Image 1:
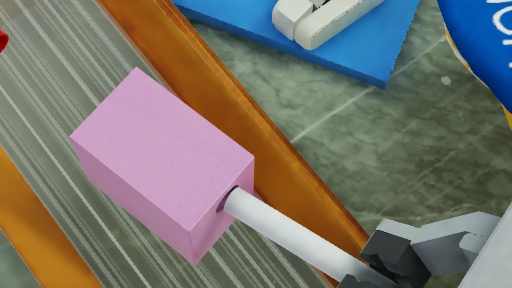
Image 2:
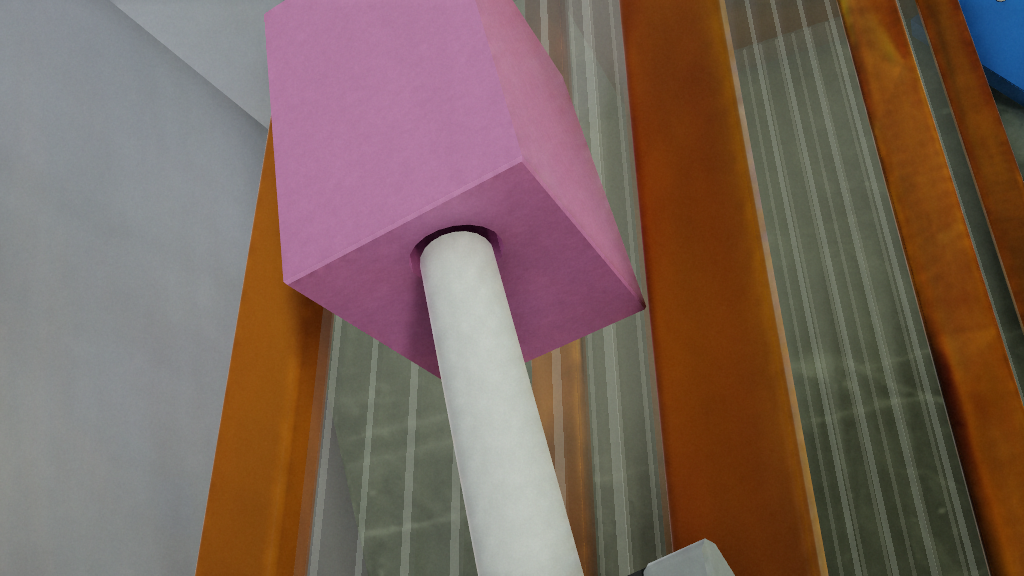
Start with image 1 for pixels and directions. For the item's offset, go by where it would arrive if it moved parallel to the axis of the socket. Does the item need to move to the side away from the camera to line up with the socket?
Yes
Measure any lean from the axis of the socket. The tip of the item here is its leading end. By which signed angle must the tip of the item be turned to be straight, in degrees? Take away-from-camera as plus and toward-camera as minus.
-6.9°
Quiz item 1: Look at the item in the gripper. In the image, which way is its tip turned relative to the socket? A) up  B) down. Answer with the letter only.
B
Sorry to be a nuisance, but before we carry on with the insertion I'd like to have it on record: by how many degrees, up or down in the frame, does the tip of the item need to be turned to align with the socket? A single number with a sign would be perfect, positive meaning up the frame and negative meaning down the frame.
+6.0°
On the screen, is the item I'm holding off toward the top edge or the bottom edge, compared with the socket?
top
